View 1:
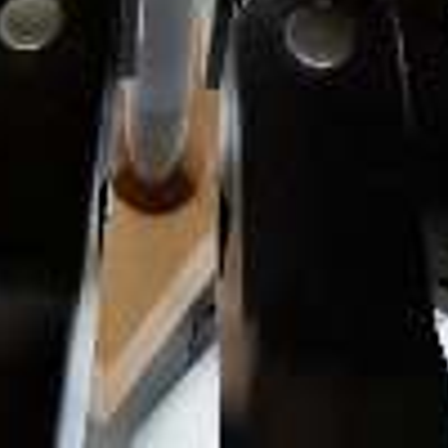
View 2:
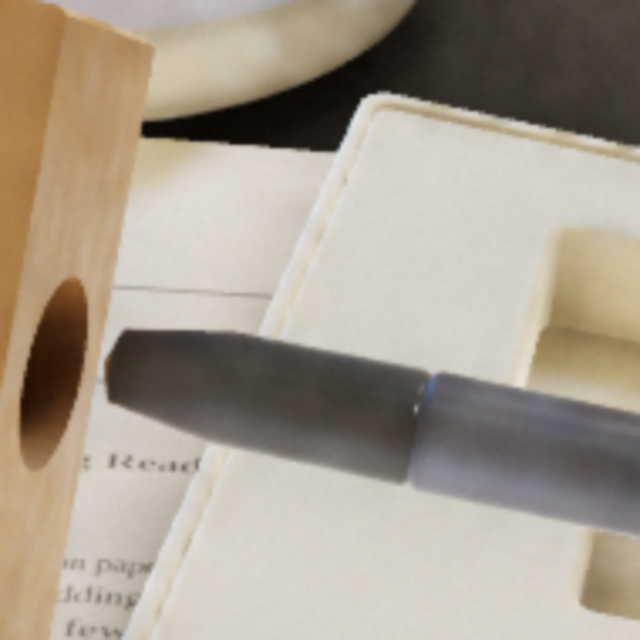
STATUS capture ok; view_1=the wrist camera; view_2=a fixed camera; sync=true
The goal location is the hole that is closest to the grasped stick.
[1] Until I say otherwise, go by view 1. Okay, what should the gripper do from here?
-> It's lined up and straight, so guide it straight in.
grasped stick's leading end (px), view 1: (153, 165)
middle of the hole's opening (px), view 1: (155, 165)
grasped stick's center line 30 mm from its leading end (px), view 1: (161, 49)
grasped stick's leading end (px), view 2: (103, 362)
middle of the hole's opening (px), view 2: (54, 374)
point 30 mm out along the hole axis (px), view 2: (495, 462)
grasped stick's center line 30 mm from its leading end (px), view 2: (544, 455)
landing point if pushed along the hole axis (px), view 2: (55, 353)
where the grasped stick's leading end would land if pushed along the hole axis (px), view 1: (152, 176)
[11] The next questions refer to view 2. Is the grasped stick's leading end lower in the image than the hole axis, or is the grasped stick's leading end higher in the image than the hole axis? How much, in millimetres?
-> higher, 1 mm
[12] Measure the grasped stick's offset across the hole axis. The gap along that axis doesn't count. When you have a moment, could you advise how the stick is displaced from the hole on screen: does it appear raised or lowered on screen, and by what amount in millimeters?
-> Raised, 1 mm
